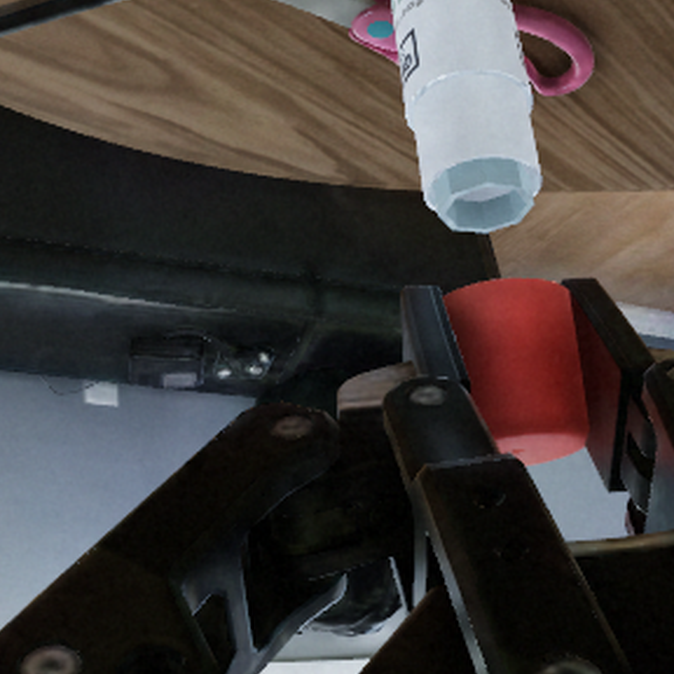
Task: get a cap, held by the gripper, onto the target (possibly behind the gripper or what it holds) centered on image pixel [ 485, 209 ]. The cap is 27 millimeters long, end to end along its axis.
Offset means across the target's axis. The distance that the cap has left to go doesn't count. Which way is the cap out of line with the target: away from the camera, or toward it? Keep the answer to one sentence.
It is out of line toward the camera.

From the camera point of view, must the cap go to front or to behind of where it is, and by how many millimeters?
To behind, 3.9 mm

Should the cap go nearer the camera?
No

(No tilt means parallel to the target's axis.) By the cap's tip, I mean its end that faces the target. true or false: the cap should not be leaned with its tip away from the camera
false
